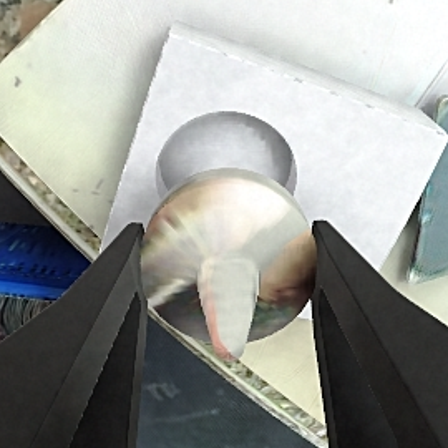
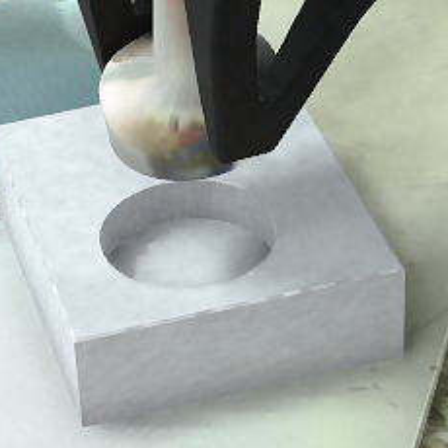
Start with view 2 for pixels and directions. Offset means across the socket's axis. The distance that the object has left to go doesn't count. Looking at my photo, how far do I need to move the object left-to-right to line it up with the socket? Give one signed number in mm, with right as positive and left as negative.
-3.2 mm

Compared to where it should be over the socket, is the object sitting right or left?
right

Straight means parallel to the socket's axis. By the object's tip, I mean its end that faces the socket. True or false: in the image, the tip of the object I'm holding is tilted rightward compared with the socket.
True

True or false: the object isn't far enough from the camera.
False

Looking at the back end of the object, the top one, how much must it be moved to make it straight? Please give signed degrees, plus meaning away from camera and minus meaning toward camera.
+6°

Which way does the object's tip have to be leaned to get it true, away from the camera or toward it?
Toward
